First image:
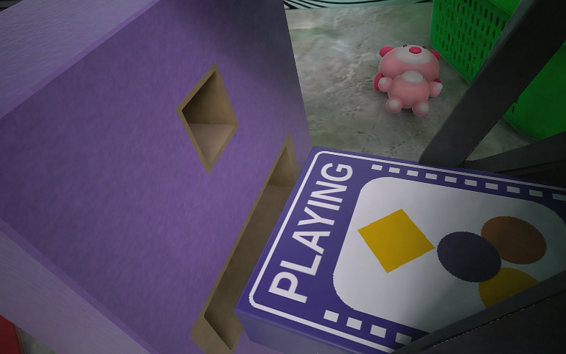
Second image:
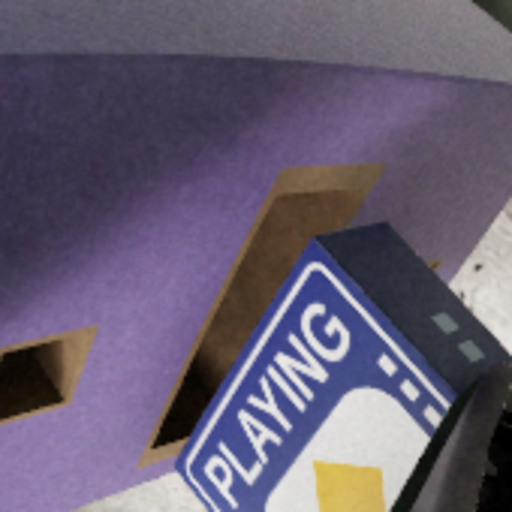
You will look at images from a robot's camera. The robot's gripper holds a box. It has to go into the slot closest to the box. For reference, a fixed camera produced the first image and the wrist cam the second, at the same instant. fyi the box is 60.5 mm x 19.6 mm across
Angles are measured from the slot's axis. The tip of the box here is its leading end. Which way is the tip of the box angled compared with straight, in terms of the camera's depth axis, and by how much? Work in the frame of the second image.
Toward the camera, 5.3°
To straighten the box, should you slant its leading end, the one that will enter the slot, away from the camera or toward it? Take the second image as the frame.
away
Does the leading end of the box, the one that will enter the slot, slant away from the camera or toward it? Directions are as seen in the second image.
toward
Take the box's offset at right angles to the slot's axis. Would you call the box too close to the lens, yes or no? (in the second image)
Yes
